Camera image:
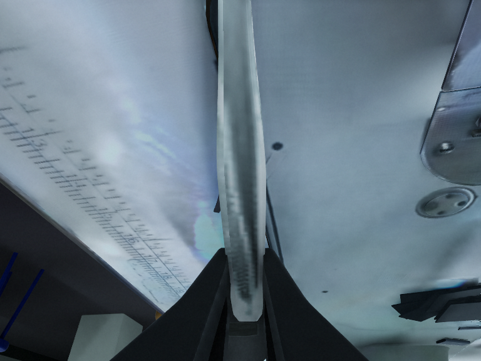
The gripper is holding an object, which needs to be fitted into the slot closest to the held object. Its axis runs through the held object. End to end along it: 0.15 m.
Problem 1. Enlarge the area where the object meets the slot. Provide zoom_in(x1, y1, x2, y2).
zoom_in(190, 231, 320, 361)
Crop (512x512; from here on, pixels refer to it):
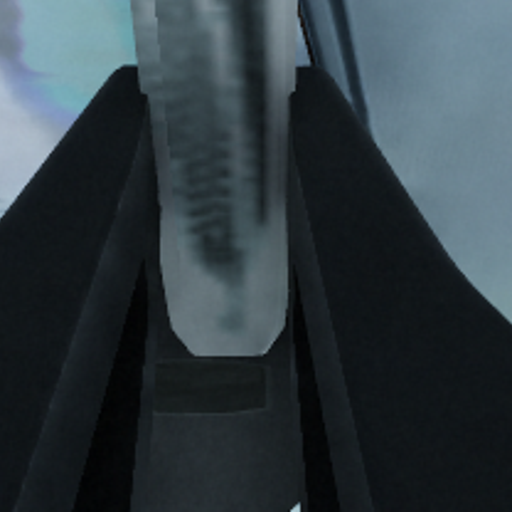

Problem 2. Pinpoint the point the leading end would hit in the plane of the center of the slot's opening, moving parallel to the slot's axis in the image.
x=228, y=332

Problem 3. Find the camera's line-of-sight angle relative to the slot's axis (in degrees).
11.5 degrees

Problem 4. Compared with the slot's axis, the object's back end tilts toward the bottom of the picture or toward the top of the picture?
up

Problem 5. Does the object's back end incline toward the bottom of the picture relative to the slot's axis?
no

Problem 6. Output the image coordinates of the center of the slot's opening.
x=201, y=387

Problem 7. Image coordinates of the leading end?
x=228, y=339

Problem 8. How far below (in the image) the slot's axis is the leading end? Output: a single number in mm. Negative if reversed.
-5.2

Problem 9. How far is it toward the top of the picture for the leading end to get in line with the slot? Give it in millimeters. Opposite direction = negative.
-5.2

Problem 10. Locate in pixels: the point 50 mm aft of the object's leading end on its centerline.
x=218, y=21

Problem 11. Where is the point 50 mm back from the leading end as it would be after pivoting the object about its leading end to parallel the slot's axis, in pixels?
x=226, y=487
